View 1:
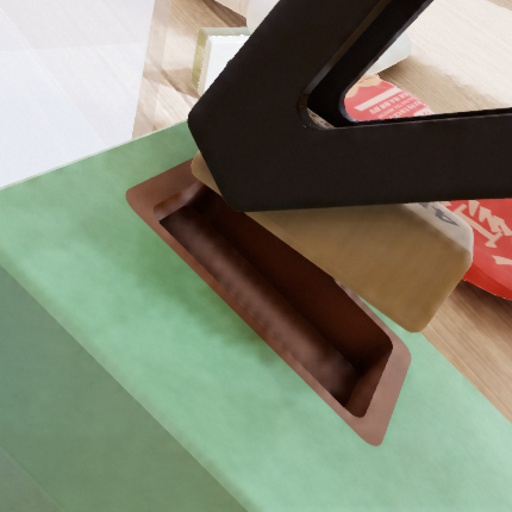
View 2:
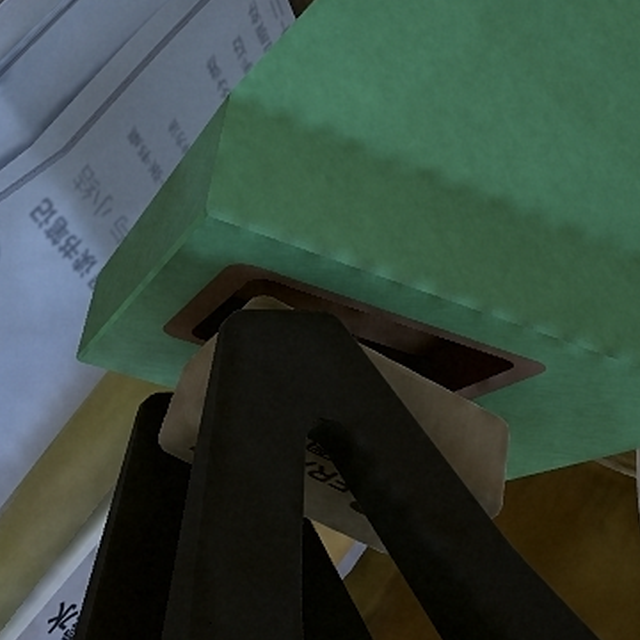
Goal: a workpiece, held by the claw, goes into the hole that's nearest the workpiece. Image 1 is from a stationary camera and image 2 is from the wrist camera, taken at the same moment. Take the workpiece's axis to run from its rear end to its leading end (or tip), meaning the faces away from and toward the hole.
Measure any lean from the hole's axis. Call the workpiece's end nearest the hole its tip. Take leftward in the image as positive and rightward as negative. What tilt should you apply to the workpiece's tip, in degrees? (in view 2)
5°
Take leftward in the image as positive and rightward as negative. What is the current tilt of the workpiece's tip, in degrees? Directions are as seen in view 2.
-5°
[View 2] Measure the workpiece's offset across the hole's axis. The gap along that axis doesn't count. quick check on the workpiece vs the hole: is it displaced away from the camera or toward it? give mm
toward the camera, 3.0 mm
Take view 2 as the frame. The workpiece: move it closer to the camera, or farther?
Farther
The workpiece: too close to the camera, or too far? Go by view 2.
Too close
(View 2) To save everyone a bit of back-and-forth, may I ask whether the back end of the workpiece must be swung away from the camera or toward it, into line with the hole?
Away
